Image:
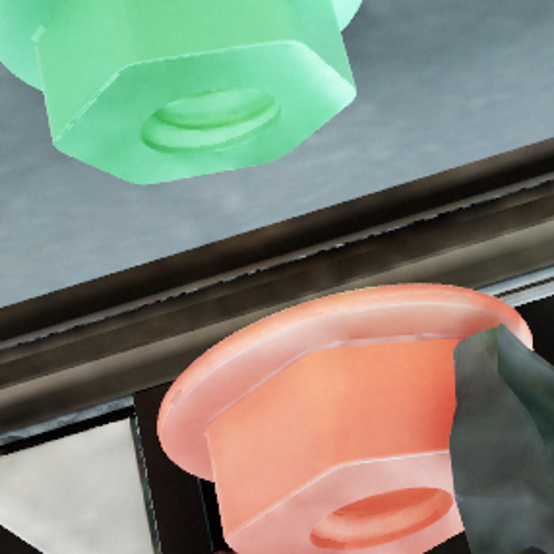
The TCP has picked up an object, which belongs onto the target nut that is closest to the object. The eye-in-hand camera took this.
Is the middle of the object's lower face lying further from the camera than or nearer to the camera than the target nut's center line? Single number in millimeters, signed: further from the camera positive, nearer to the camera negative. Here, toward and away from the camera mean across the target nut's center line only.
11.7
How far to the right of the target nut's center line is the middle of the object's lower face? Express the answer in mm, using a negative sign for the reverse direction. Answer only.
6.2
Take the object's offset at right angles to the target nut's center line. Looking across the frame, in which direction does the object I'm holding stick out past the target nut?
To the right.
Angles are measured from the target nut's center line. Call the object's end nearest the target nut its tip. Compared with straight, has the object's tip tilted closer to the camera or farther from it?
Farther from the camera.
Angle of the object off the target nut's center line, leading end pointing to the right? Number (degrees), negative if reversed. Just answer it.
1
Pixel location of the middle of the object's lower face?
(348, 384)
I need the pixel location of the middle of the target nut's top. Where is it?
(212, 123)
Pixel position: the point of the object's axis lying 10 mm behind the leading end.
(374, 488)
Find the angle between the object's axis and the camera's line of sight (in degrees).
64
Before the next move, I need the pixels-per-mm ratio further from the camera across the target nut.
4.9
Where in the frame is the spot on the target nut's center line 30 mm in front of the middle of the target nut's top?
(290, 463)
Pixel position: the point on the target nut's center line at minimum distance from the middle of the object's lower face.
(270, 378)
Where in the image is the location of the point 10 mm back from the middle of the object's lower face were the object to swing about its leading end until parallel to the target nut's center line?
(376, 495)
